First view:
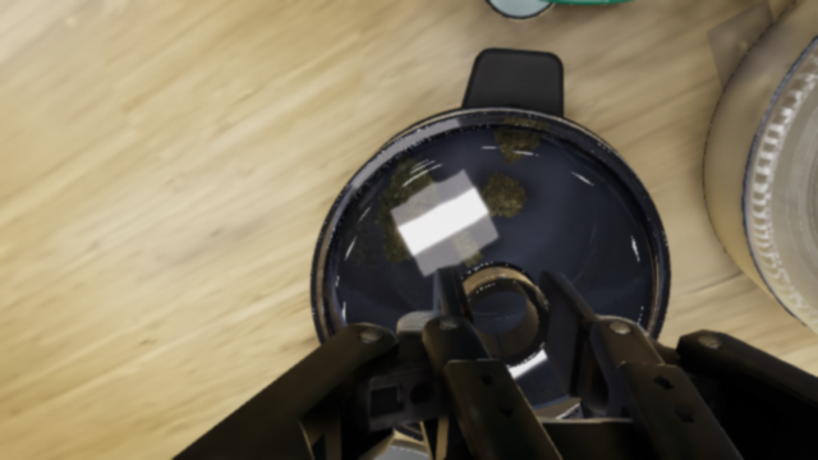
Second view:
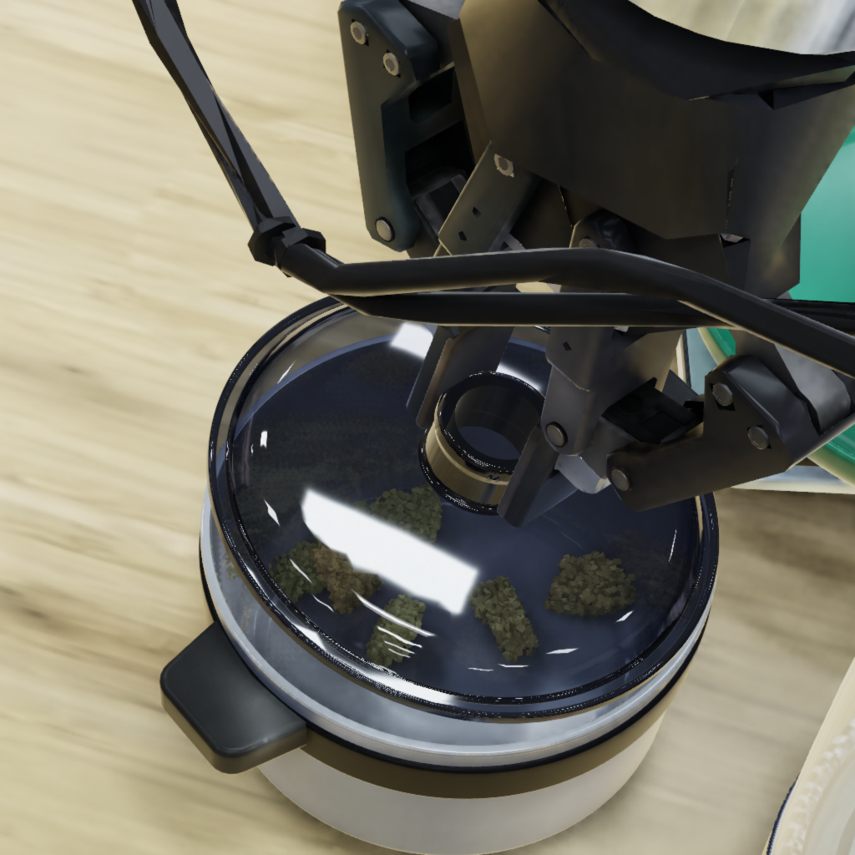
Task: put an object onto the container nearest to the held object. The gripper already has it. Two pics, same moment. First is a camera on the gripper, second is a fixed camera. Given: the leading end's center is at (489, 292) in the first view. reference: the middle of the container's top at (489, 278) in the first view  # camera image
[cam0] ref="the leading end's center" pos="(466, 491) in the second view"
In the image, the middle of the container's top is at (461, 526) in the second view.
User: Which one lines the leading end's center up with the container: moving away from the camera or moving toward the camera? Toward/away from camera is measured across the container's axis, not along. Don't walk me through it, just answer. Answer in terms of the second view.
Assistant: Toward
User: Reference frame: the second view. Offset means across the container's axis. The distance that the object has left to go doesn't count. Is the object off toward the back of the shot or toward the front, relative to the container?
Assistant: Toward the back
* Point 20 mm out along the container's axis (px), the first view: (490, 303)
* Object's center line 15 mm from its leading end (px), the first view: (496, 308)
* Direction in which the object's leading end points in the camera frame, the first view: [-0.01, -0.23, 0.97]
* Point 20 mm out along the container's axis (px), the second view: (468, 477)
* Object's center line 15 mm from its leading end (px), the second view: (484, 454)
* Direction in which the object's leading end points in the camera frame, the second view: [-0.25, 0.59, 0.77]
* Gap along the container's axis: 13.3 mm
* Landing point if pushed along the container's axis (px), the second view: (462, 523)
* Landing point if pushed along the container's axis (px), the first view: (488, 276)
